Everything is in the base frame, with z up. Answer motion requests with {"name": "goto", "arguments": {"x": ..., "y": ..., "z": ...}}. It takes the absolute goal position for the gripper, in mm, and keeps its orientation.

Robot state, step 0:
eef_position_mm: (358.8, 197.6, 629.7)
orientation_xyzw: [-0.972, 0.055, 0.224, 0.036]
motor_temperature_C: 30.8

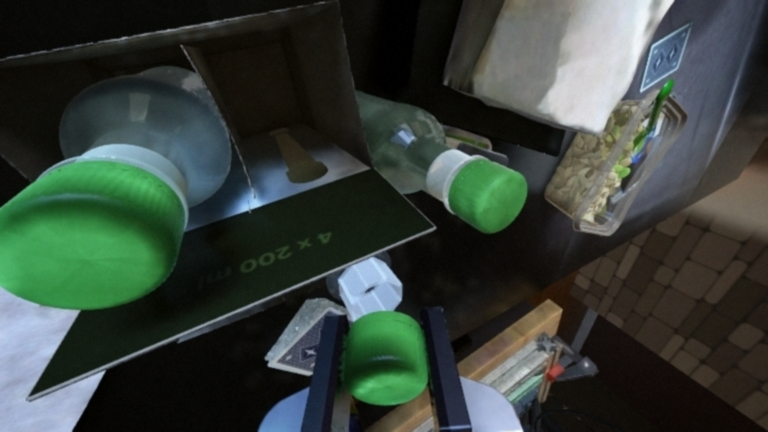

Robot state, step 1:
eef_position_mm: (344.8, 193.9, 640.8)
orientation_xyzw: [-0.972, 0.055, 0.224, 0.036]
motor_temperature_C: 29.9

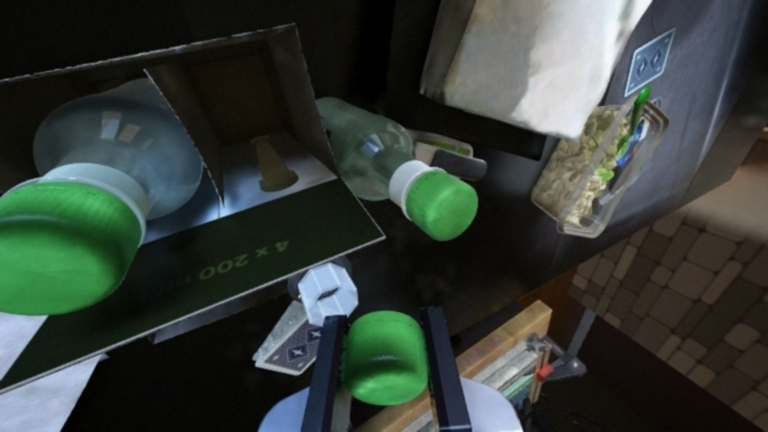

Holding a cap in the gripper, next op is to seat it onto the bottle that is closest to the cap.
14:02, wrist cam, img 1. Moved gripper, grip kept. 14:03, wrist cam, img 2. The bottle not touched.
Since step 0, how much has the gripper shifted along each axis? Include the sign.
(-14.0, -3.7, 11.1)
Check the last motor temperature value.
29.9 C
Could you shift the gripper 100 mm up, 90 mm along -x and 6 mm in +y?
{"name": "goto", "arguments": {"x": 254.8, "y": 199.9, "z": 740.8}}
